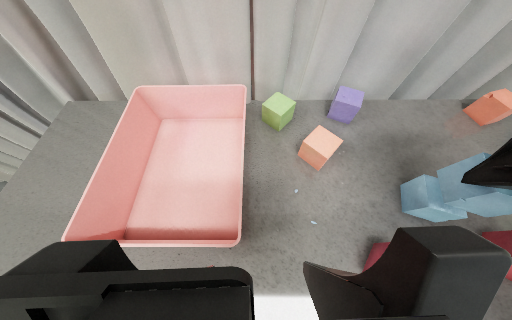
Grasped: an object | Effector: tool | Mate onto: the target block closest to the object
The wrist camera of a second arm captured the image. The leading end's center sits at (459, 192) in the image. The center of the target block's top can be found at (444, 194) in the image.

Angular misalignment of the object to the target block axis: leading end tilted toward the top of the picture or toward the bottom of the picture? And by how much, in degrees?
up, 1 degree
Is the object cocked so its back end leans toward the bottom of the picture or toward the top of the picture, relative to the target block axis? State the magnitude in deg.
down, 1 degree
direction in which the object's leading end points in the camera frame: [-0.07, 0.46, 0.88]
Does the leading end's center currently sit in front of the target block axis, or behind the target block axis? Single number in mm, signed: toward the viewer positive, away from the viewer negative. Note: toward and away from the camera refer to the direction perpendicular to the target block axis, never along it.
12.2
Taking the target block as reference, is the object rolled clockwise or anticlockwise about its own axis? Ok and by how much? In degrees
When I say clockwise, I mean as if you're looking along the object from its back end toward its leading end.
0 degrees
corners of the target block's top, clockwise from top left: (423, 174), (460, 183), (468, 218), (428, 207)
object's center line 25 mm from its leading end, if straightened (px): (477, 187)
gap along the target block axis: 32.2 mm
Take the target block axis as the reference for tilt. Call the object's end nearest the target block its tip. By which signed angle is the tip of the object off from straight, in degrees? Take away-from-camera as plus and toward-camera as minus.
-5°
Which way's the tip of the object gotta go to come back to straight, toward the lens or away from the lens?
Away
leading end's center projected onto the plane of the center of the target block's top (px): (440, 198)
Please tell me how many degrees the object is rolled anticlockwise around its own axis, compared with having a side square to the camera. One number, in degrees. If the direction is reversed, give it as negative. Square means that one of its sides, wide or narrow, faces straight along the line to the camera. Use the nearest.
-32
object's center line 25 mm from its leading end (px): (479, 187)
